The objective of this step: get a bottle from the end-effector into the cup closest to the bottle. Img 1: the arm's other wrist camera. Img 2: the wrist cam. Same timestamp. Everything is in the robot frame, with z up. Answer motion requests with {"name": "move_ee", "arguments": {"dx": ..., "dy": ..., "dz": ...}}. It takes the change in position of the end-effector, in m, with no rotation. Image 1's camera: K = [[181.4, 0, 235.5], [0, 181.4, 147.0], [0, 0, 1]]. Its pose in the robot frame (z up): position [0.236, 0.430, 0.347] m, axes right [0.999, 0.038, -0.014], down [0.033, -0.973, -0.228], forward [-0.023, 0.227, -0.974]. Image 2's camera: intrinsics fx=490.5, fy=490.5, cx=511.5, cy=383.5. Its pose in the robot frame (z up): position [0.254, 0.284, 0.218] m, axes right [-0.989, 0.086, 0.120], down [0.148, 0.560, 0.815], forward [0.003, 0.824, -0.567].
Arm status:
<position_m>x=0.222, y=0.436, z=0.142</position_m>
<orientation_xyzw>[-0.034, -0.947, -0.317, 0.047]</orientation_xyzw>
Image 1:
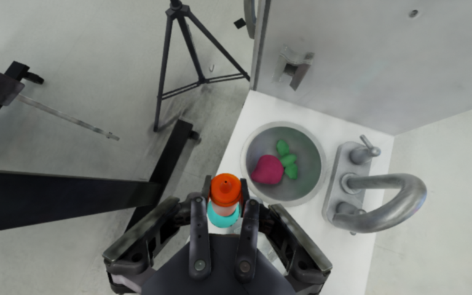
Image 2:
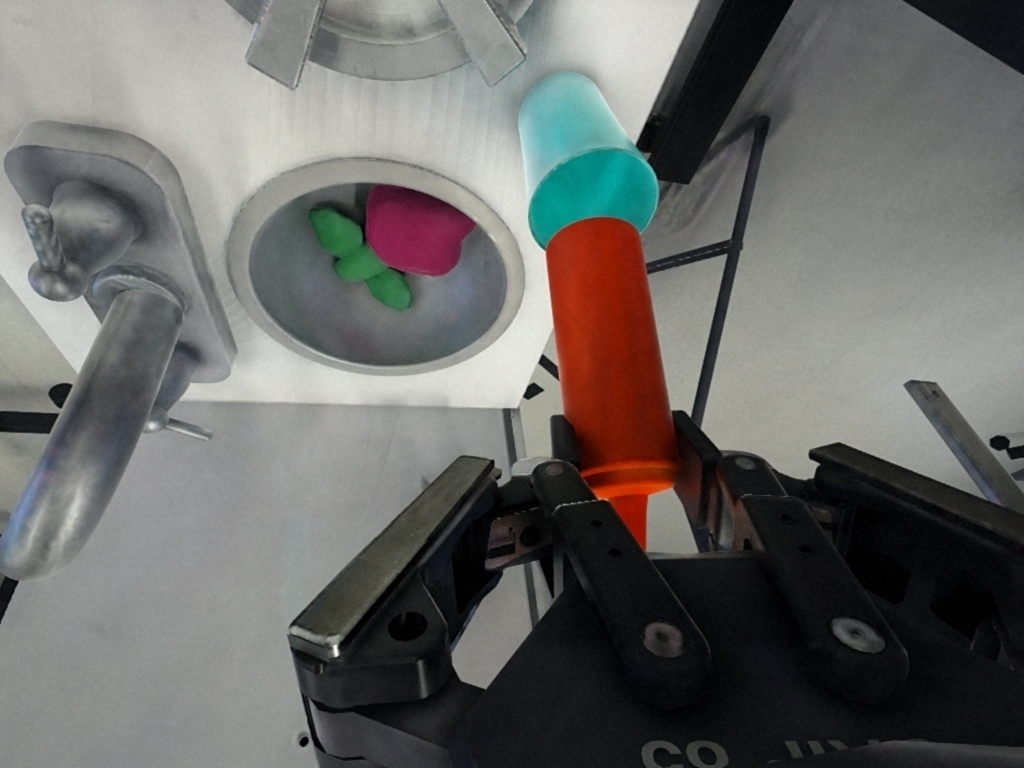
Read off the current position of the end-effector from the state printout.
x=0.222, y=0.436, z=0.142
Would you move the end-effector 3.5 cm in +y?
{"name": "move_ee", "arguments": {"dx": 0.000, "dy": 0.035, "dz": 0.000}}
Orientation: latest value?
[-0.034, -0.947, -0.317, 0.047]
